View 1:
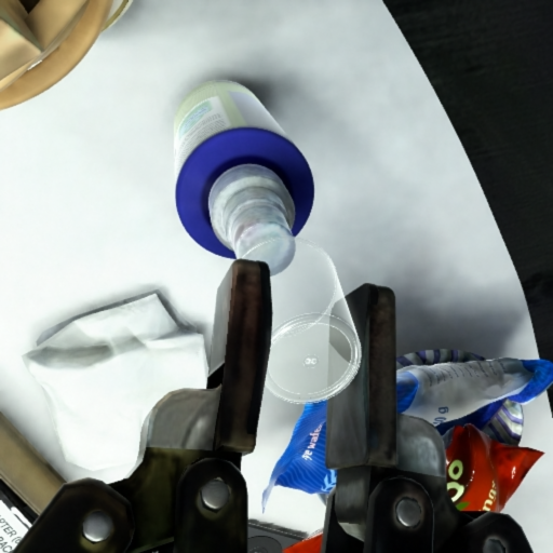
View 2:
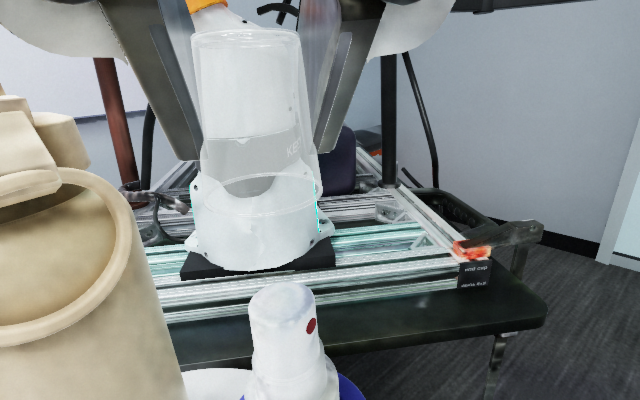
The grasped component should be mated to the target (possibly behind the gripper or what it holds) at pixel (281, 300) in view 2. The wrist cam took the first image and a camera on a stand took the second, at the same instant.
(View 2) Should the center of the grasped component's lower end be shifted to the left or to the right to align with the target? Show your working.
Leading end at (264, 193), target at (281, 300)
Gap along the axis ≈ 29.7 mm
Pushed straight on, it lands at (277, 296)
Its miss has a component of 3.7 px to the left
Scale that way ≈ 3.81 px/mm
Offset = 3.7 / 3.81 = 1.0 mm
Answer: Right

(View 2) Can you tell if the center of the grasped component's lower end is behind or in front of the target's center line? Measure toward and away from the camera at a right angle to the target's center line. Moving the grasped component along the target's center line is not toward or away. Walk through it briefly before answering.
View 2: leading end at (264, 193), target at (281, 300)
View 1: leading end at (282, 287), target at (266, 251)
Let g be the gap along the axis, d the offset away from view 2's camera, and s the offset to the right in view 2
s ≈ -1.0 mm
In view 2 it looks 24.5 mm out along the axis: 0.78 g + 0.63 d = 24.5
In view 1 it looks 9.8 mm out along the axis: 0.4 g - 0.73 d + 0.55 s = 9.8
Solving: g = 29.7 mm, d = 2.1 mm
Answer: Behind

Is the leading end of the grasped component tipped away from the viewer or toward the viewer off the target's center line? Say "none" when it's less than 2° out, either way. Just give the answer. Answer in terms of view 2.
none
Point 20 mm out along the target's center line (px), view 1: (277, 279)
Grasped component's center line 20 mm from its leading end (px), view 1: (298, 328)
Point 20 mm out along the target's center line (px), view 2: (273, 233)
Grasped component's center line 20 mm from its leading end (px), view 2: (254, 104)
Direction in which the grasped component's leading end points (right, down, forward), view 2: [0.04, 0.92, 0.38]
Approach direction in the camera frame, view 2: [0.05, 0.93, 0.37]
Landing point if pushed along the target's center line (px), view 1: (265, 243)
